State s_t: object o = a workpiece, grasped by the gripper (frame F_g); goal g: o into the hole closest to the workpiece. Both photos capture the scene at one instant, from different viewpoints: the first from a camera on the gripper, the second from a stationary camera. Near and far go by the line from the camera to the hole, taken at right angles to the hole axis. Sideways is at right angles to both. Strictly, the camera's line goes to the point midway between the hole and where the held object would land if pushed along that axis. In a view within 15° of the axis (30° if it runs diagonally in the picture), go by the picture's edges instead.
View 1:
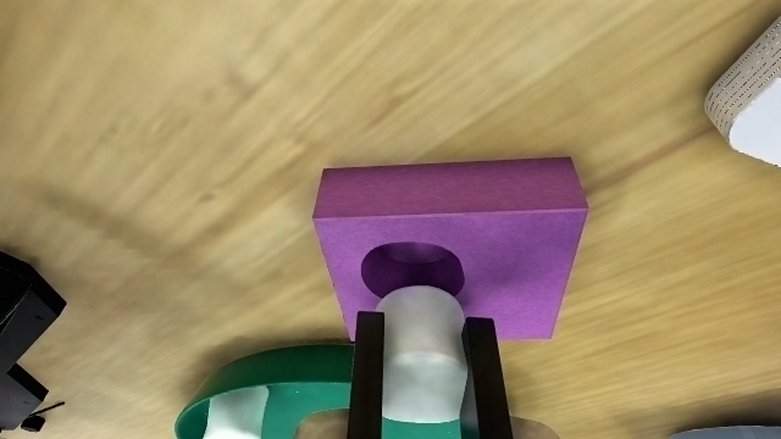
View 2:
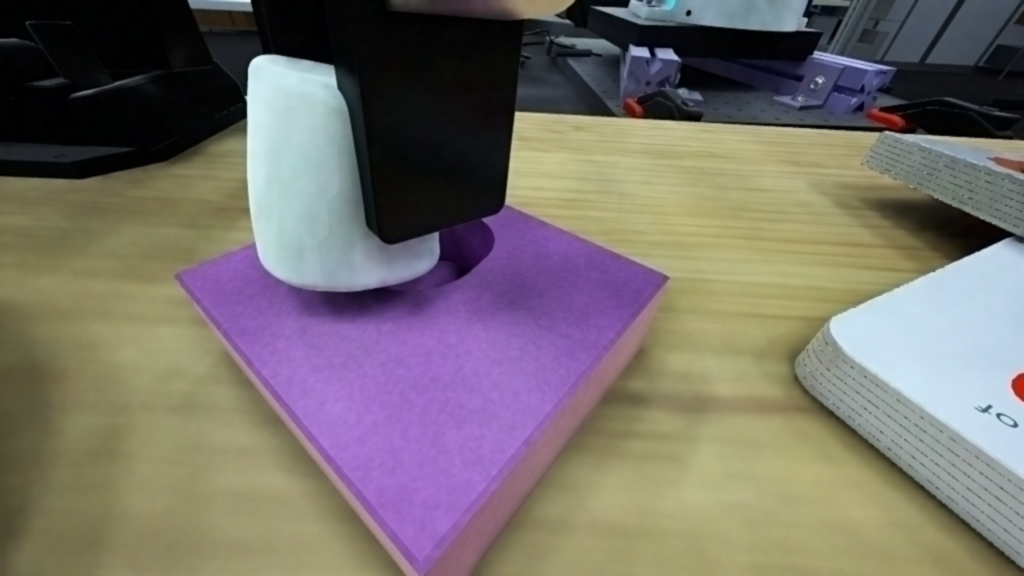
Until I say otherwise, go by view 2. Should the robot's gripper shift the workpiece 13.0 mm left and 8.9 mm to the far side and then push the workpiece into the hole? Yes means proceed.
No. That move goes the wrong way. Swing the workpiece's tail end 14.4° left and 5.3° to the near side, pivoting on its leading end. Move the workpiece 13.0 mm right and 8.9 mm to the far side. Then push it straight in.

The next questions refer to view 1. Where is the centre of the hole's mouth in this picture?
x=411, y=276

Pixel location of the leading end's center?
x=418, y=318

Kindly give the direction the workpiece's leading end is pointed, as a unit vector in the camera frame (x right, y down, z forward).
[0.02, -0.51, 0.86]

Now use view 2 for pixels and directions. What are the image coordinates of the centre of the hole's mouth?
x=420, y=240

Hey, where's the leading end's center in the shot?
x=353, y=258

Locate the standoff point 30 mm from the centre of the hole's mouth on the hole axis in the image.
x=398, y=83

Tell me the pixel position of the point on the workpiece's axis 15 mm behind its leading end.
x=356, y=175

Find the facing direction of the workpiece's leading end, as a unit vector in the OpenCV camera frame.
[-0.24, 0.84, 0.49]

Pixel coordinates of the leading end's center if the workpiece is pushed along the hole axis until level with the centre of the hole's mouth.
x=358, y=276

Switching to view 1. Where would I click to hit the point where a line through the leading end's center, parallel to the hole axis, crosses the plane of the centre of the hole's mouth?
x=418, y=306
